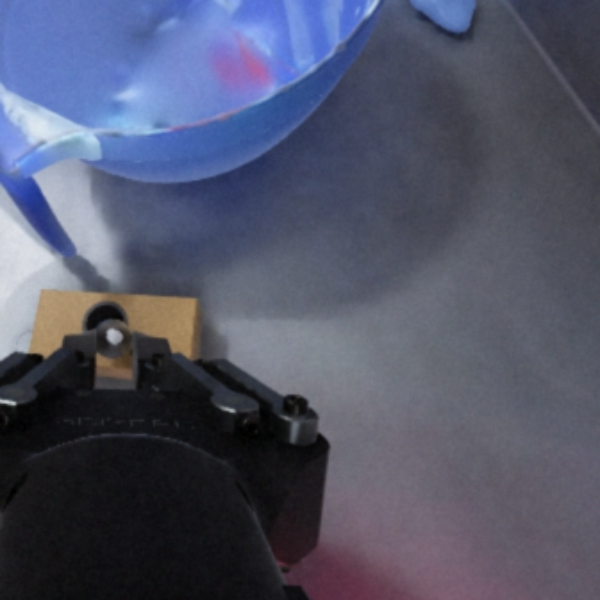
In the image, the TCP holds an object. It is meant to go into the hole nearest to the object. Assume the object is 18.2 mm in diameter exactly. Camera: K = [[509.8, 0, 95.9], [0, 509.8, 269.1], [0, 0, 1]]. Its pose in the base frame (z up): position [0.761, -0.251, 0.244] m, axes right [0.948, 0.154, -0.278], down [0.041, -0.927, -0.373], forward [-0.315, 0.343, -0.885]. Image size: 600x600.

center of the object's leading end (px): (111, 338)
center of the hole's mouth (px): (104, 323)
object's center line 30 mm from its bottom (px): (114, 336)
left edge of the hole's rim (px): (86, 325)
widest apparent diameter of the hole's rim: 39 px
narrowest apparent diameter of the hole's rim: 36 px
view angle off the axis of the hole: 23°
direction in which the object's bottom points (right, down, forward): [-0.01, 0.16, 0.99]
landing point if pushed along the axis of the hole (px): (118, 345)
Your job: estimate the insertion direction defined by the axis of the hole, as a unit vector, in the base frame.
[0.00, 0.00, -1.00]
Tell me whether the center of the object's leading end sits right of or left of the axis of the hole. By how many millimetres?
right, 6.7 mm
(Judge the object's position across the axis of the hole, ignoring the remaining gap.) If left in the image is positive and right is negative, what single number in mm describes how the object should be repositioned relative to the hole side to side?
+6.7 mm
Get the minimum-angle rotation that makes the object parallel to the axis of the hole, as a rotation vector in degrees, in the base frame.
[-11, -18, 0]
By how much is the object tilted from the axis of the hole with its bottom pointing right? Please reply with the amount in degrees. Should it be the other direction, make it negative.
-16
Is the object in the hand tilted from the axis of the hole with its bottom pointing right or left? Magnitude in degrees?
left, 16°
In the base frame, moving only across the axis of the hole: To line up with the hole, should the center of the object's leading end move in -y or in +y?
+y
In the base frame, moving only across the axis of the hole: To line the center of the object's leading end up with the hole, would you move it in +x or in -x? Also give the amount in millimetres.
-x, 8.5 mm
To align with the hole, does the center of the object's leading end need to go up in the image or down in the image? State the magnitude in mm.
up, 11.5 mm
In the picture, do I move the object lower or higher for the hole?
Move it higher in the picture.
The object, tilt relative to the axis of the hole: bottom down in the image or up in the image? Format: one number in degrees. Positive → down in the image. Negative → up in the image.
-13
